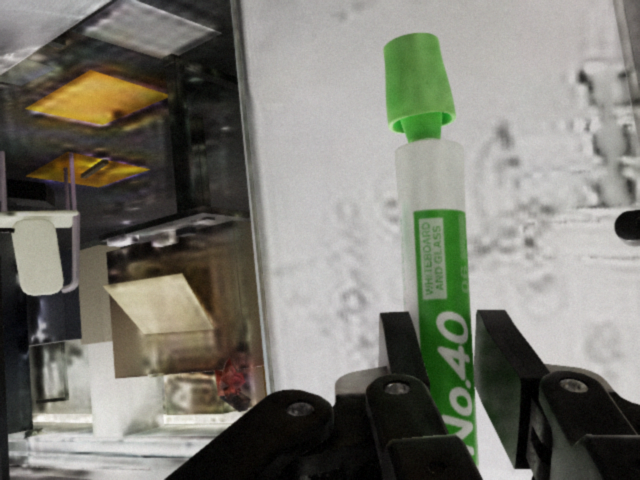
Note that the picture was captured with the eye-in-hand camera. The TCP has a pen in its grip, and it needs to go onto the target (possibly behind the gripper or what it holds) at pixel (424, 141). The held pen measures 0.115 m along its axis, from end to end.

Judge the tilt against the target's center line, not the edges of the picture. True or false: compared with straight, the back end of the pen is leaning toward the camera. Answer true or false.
true

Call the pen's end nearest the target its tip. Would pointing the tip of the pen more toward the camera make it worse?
No

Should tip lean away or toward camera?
toward

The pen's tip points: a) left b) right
b

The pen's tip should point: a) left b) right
a

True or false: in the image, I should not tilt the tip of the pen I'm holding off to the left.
False

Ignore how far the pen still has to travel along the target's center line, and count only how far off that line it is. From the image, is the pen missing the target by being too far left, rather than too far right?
No

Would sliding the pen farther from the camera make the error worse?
No

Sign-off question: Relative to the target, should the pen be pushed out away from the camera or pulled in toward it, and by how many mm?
Out away from the camera, 2.7 mm

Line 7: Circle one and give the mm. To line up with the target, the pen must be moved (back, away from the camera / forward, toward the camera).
Back, away from the camera, 2.7 mm
